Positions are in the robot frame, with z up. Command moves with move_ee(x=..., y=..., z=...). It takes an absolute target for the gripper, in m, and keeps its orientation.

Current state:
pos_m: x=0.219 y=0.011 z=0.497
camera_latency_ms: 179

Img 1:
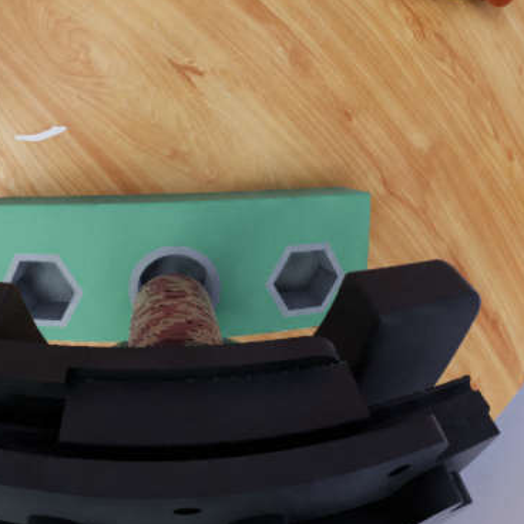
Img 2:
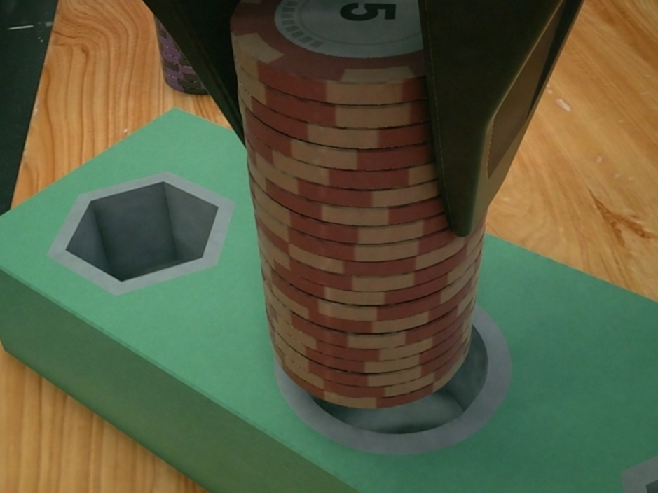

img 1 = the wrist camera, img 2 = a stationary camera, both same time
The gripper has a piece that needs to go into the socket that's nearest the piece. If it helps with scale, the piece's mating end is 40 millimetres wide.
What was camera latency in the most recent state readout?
179 ms
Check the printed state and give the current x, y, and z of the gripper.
x=0.219 y=0.011 z=0.497
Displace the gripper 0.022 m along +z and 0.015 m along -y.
move_ee(x=0.219, y=-0.004, z=0.519)
